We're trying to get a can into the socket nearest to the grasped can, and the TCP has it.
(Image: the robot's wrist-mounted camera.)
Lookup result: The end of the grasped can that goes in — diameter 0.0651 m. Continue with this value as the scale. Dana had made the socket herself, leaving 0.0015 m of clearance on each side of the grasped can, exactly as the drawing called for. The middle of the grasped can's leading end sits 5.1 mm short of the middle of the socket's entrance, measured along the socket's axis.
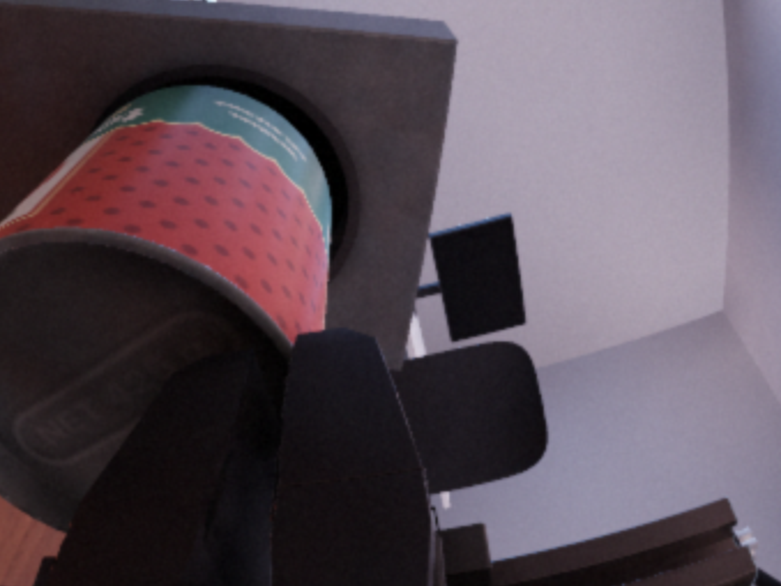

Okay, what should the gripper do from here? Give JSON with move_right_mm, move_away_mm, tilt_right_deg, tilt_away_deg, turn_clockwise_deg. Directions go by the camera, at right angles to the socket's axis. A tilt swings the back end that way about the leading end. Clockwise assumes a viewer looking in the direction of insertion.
{"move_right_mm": 2.9, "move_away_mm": -0.4, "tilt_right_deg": 1, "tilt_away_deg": 1, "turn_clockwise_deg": 0}
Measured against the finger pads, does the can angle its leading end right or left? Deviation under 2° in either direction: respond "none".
none
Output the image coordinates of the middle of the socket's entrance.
(214, 205)
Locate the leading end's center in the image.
(200, 210)
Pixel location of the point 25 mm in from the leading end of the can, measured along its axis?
(179, 256)
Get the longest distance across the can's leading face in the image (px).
258
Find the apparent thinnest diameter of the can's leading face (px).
230
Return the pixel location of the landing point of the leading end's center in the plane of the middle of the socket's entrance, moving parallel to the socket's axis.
(204, 202)
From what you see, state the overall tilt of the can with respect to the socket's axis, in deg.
1
